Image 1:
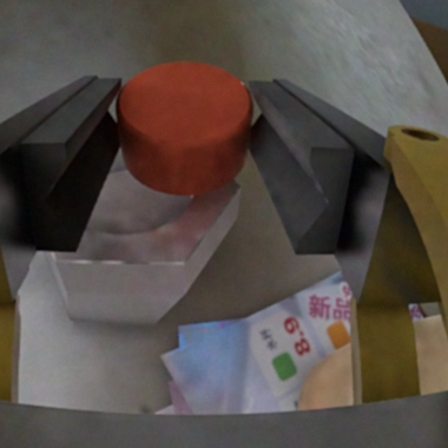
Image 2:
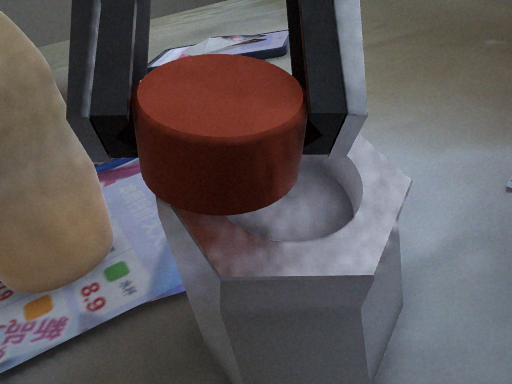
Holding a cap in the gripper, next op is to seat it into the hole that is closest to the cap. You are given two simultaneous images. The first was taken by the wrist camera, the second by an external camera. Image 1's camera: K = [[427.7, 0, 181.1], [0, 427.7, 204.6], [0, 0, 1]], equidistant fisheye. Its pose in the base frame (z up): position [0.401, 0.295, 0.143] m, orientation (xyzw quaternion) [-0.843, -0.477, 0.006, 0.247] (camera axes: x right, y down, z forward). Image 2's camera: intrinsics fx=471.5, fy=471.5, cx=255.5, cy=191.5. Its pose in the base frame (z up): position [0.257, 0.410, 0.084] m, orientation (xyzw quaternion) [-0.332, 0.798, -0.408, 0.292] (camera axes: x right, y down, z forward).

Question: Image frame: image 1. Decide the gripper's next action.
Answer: Swing the cap's back end 7° to the far side, pivoting on its leading end. Shift the cap 18.7 mm left and 3.1 mm to the near side. Then push it straight in.
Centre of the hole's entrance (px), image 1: (128, 184)
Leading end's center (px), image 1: (184, 146)
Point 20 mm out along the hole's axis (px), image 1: (123, 135)
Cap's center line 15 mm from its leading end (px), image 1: (184, 110)
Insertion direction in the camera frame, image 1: [0.00, 0.70, 0.71]
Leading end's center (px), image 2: (221, 160)
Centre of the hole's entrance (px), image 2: (286, 179)
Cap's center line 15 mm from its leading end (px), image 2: (221, 109)
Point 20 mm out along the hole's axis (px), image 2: (294, 124)
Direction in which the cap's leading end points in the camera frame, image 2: [-0.05, 0.75, 0.66]
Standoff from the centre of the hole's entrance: 12.0 mm
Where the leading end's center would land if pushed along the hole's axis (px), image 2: (221, 192)
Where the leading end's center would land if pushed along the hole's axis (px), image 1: (184, 175)

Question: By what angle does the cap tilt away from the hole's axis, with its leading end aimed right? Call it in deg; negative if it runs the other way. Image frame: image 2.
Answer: 1
